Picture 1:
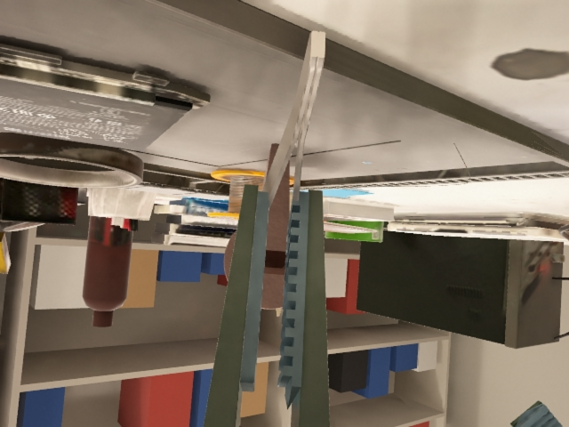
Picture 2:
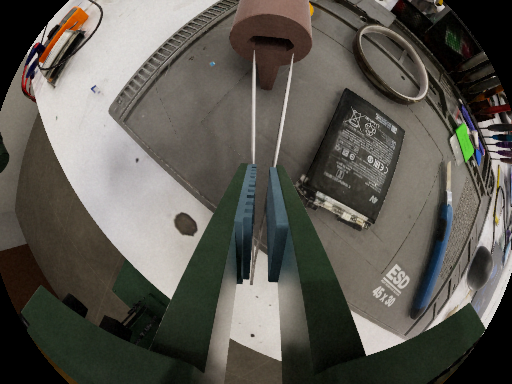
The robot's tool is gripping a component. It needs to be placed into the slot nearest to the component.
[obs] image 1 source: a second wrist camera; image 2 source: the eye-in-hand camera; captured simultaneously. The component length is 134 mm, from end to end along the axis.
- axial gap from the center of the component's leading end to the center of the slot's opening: 3 mm
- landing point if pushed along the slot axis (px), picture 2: x=274, y=47
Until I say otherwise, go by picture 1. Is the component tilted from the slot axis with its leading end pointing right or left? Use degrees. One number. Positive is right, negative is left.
-0.8
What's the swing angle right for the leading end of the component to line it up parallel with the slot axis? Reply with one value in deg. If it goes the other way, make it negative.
0.8
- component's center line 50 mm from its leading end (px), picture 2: x=264, y=149
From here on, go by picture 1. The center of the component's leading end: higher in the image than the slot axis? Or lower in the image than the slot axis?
higher
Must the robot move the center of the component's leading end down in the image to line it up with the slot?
yes
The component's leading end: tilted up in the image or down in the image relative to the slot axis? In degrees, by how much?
down, 15.5 deg
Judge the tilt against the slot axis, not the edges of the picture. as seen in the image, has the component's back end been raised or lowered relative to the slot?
it's been raised.
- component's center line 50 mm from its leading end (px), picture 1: x=276, y=220
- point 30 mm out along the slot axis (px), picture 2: x=265, y=93
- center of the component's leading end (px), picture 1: x=267, y=255
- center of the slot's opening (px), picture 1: x=270, y=262
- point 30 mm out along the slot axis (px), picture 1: x=275, y=267
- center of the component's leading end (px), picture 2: x=273, y=51
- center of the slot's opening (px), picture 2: x=270, y=43
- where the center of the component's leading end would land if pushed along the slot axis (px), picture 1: x=266, y=255
